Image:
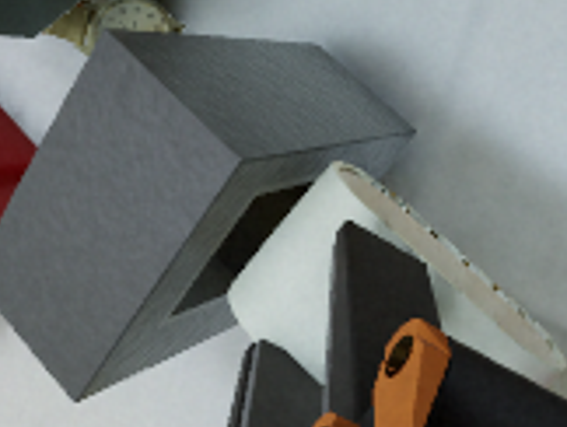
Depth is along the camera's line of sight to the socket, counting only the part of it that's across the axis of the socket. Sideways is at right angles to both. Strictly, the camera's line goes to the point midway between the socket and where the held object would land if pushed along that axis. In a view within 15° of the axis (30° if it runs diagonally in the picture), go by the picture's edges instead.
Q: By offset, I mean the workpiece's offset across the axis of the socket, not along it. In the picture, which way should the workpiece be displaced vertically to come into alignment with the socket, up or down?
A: Down
